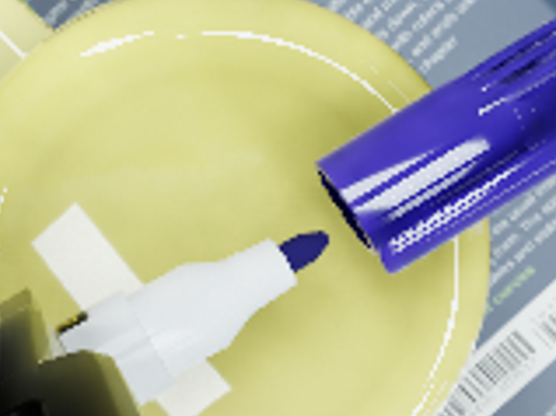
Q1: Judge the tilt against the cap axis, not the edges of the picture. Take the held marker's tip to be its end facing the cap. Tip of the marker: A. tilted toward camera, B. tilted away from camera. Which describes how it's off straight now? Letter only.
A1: B
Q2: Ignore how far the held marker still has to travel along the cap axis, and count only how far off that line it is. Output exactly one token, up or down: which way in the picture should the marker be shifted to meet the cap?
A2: up
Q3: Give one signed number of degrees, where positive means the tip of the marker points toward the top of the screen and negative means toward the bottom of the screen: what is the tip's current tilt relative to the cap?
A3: -2
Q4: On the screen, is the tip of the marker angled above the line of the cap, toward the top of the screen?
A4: No
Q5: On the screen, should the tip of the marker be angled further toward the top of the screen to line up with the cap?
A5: Yes
